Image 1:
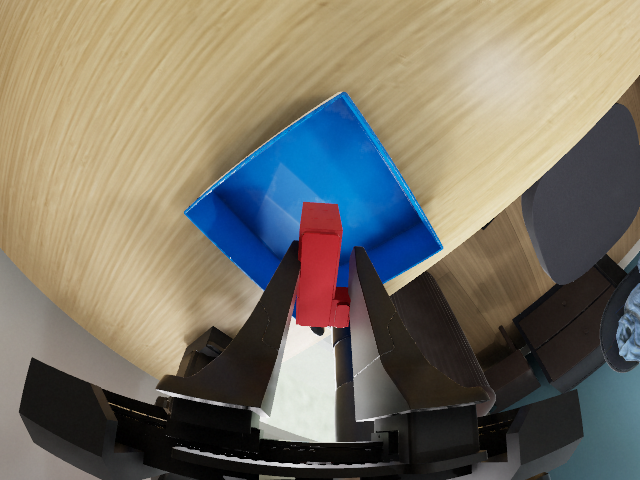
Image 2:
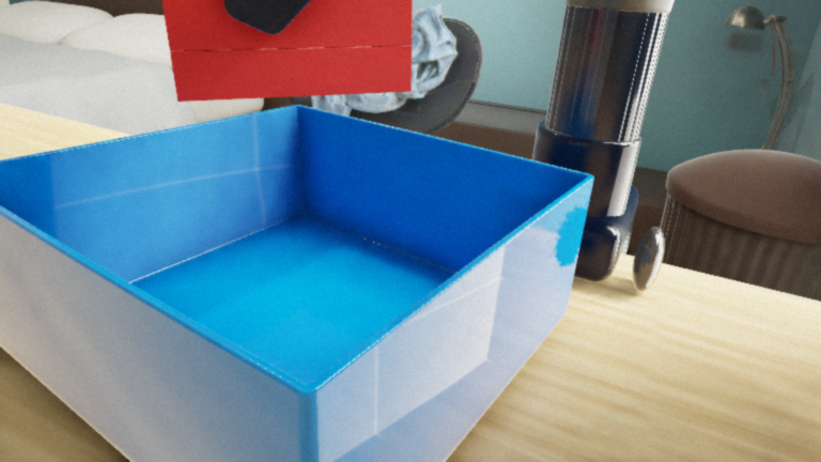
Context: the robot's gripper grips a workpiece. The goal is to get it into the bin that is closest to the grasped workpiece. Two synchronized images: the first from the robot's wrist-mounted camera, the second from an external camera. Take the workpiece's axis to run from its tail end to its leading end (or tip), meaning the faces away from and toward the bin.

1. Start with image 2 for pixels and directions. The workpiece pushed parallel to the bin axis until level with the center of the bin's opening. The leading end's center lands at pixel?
(298, 174)
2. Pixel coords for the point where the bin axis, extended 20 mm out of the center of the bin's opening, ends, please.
(298, 87)
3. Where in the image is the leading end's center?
(296, 89)
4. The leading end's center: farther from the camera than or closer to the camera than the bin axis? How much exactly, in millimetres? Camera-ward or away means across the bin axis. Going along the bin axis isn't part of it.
closer, 0.6 mm
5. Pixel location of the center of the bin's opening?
(299, 174)
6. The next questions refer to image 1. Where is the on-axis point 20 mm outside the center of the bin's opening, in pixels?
(317, 249)
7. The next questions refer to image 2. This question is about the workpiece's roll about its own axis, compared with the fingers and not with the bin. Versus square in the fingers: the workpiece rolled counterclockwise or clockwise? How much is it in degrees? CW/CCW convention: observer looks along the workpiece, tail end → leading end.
counterclockwise, 2.8 deg
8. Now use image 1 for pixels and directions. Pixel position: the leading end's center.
(316, 248)
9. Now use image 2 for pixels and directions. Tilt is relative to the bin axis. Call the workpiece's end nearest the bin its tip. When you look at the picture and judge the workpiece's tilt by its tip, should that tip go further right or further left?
The tip should go further left.
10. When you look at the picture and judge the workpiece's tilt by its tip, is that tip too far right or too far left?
The tip is too far right.
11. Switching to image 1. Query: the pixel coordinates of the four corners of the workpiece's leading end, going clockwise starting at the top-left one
(303, 201), (337, 203), (328, 289), (298, 287)
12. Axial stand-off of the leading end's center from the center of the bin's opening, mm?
19.7 mm
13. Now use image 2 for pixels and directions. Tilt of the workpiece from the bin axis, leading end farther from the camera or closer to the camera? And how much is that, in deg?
farther, 0.3 deg
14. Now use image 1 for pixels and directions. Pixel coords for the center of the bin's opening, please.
(317, 230)
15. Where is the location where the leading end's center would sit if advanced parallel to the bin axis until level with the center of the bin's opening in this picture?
(317, 229)
